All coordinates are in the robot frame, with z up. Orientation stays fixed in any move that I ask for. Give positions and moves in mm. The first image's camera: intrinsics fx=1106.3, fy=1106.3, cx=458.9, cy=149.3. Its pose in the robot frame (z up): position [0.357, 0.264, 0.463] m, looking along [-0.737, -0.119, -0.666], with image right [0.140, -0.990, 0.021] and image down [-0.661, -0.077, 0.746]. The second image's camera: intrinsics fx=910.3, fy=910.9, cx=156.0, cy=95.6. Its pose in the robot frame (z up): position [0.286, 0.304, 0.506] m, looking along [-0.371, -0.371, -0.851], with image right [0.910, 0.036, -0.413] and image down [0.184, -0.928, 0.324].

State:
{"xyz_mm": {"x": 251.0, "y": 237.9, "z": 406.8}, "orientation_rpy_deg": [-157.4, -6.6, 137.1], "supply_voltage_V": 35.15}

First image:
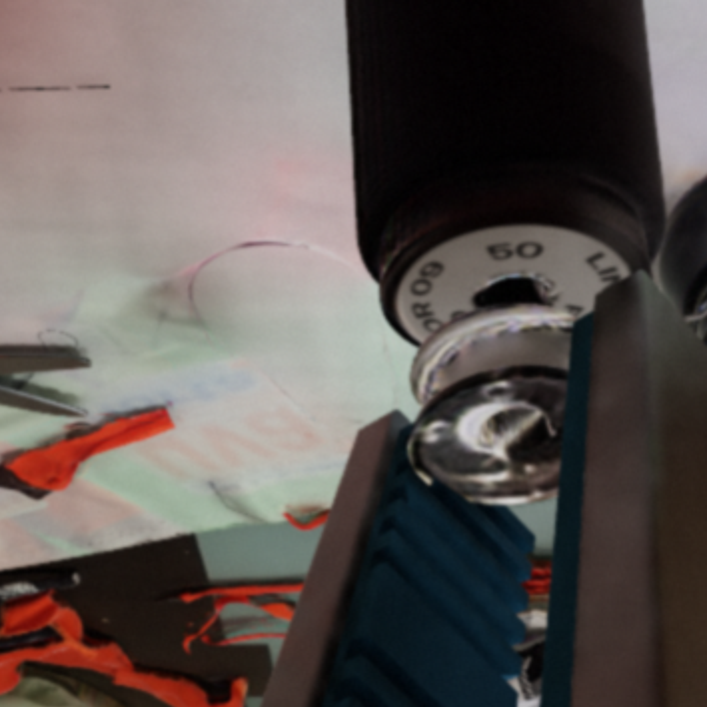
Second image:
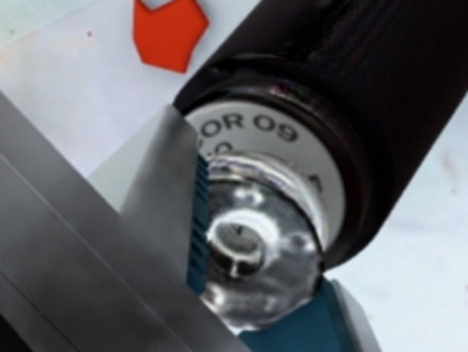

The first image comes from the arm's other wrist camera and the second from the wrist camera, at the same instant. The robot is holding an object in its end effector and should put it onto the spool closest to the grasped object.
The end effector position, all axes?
{"x": 251.0, "y": 237.9, "z": 406.8}

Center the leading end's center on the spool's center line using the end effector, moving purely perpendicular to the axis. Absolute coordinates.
{"x": 247.7, "y": 235.8, "z": 406.8}
